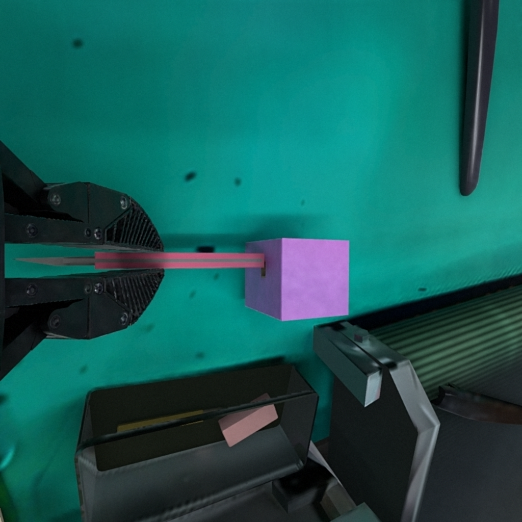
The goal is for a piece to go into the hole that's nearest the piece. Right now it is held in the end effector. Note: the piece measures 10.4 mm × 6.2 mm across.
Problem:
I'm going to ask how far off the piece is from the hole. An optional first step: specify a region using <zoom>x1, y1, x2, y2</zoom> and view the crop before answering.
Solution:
<zoom>190, 210, 290, 310</zoom>
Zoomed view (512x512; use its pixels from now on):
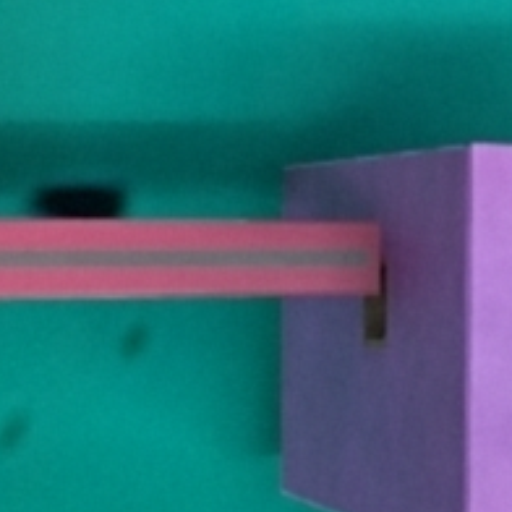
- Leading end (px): [374, 257]
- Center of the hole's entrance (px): [375, 301]
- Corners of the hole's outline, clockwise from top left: [365, 261], [386, 262], [386, 342], [364, 339]
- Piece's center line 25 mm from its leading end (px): [207, 258]
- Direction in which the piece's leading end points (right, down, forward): [0.93, 0.00, 0.36]
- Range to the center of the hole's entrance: 22.5 cm
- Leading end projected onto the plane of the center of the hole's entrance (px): [382, 257]

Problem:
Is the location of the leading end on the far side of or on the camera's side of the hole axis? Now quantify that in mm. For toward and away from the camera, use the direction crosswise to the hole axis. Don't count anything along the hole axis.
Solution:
2.4 mm to the camera's side

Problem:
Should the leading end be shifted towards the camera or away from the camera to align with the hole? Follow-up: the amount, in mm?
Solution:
2.4 mm away

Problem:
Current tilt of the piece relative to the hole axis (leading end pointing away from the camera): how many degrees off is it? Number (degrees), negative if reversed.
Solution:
-3
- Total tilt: 3°
